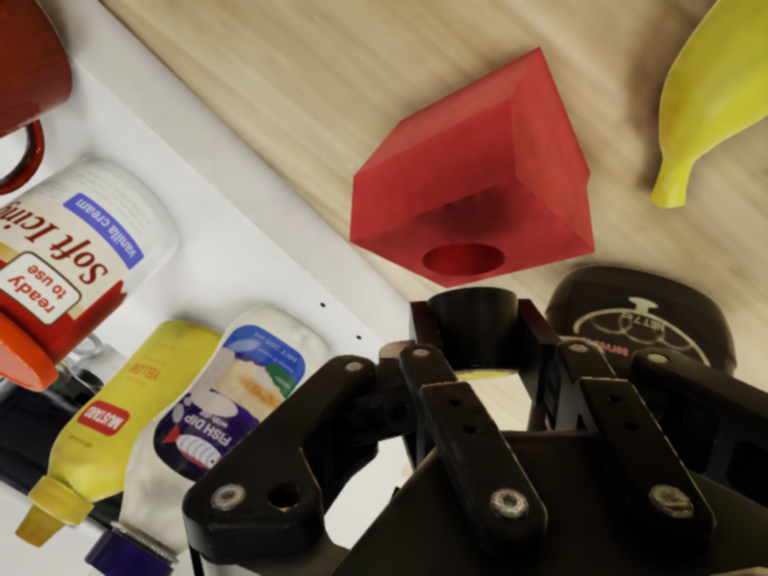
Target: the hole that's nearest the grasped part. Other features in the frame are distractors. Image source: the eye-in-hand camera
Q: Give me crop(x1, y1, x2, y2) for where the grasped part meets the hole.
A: crop(380, 90, 730, 440)
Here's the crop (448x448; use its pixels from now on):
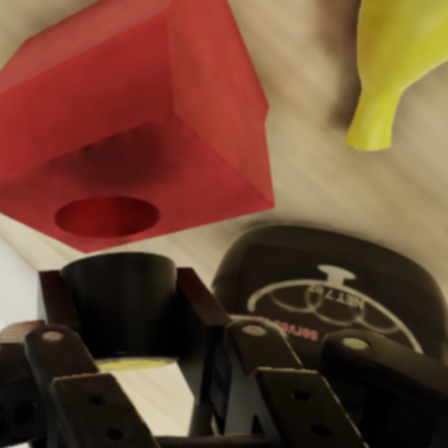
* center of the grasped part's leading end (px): [116, 269]
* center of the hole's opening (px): [106, 218]
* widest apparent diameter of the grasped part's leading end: 117 px
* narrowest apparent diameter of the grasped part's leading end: 32 px
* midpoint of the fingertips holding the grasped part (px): [112, 301]
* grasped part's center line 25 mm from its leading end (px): [124, 359]
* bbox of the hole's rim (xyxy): [53, 196, 160, 237]
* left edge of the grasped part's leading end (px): [59, 273]
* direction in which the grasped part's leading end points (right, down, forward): [-0.03, -0.95, 0.32]
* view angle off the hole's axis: 67 degrees
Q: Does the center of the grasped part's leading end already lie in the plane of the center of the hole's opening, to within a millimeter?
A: no
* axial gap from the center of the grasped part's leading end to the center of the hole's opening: 2.59 cm
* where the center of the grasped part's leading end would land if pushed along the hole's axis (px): [113, 185]
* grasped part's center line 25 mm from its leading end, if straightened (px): [119, 359]
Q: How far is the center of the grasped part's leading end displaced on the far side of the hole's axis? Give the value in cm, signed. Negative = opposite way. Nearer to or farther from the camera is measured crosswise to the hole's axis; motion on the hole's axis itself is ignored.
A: -2.42
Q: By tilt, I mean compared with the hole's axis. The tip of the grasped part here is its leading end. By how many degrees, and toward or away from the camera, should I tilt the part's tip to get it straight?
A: 2 degrees, away from the camera.
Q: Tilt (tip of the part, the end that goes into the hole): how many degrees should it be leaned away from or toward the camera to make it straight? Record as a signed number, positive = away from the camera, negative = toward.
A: 2°
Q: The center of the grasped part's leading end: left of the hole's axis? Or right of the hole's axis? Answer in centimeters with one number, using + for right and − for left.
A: 0.25
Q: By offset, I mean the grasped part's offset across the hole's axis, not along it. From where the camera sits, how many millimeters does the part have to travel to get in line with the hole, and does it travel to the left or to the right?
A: 2.5 mm, to the left
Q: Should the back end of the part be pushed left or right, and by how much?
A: Left, 3°
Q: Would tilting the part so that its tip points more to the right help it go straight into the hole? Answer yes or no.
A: yes
